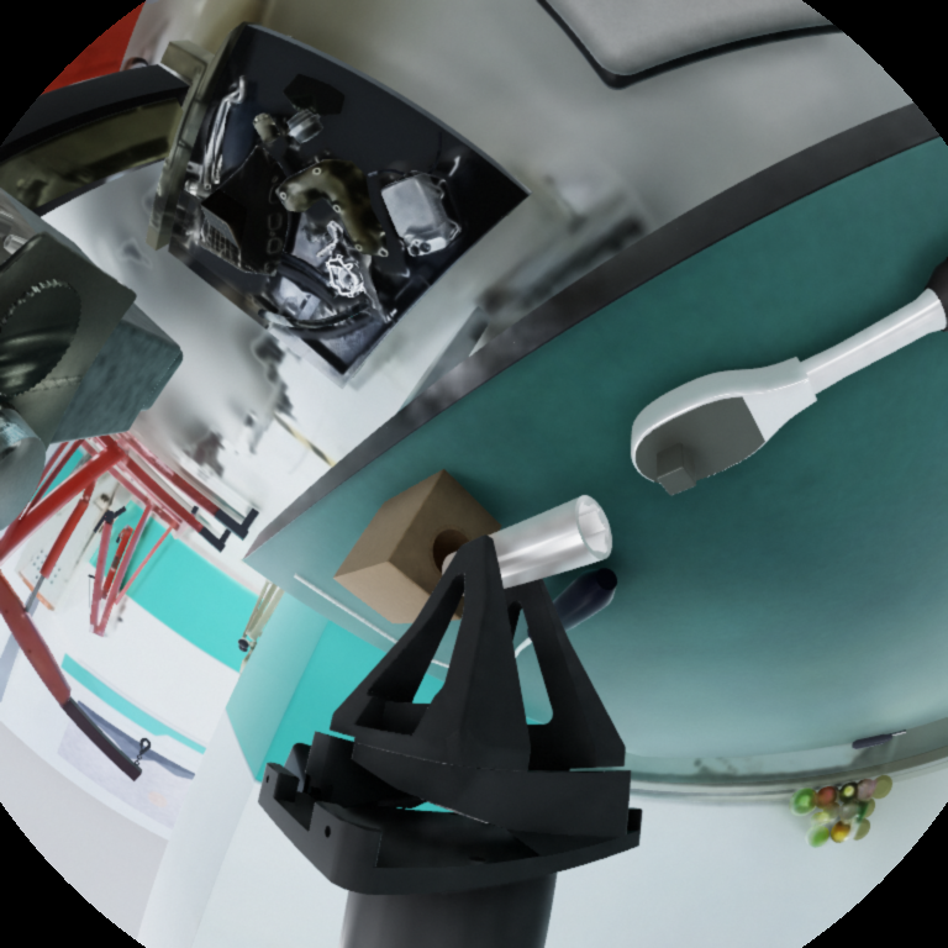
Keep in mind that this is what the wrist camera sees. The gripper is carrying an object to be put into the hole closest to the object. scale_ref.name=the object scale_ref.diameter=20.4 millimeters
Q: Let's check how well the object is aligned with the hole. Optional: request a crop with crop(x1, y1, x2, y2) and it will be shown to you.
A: crop(400, 490, 620, 710)
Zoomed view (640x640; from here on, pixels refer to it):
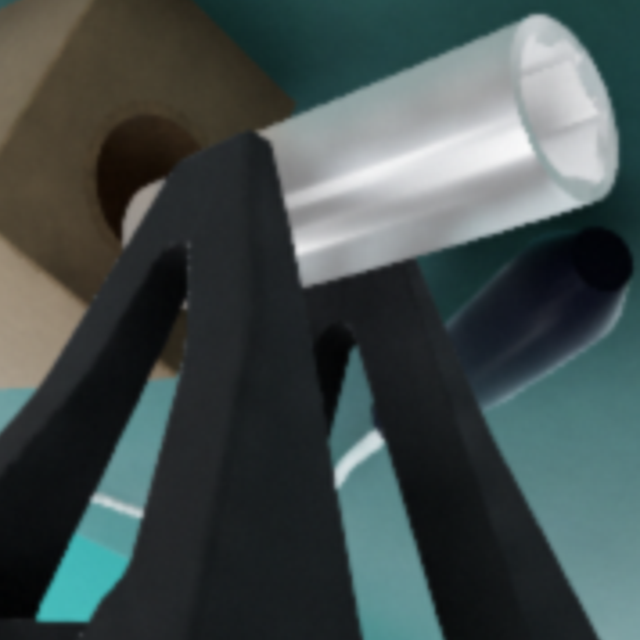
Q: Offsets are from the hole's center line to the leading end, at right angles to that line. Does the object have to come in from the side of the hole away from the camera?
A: No
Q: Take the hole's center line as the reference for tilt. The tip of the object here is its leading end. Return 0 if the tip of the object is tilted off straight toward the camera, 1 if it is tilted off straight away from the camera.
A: 0
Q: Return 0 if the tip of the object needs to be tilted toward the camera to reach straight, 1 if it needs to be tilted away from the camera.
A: 1
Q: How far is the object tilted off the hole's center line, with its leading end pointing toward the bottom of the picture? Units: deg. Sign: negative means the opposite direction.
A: 3
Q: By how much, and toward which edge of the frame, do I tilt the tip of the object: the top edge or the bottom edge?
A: 3° toward the top edge
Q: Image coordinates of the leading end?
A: (170, 245)
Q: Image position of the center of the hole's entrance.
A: (157, 187)
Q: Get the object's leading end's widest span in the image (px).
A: 129 px
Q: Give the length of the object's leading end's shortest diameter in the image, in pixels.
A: 97 px
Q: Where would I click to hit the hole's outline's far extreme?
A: (212, 175)
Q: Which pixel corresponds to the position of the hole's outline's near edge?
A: (98, 201)
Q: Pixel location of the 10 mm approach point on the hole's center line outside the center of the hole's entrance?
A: (202, 174)
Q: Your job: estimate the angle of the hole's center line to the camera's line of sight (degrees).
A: 40 deg
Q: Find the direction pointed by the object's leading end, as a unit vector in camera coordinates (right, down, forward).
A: [-0.66, 0.38, 0.64]
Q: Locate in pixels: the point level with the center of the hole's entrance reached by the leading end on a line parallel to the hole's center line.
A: (151, 249)
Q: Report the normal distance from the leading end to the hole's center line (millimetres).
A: 9 mm
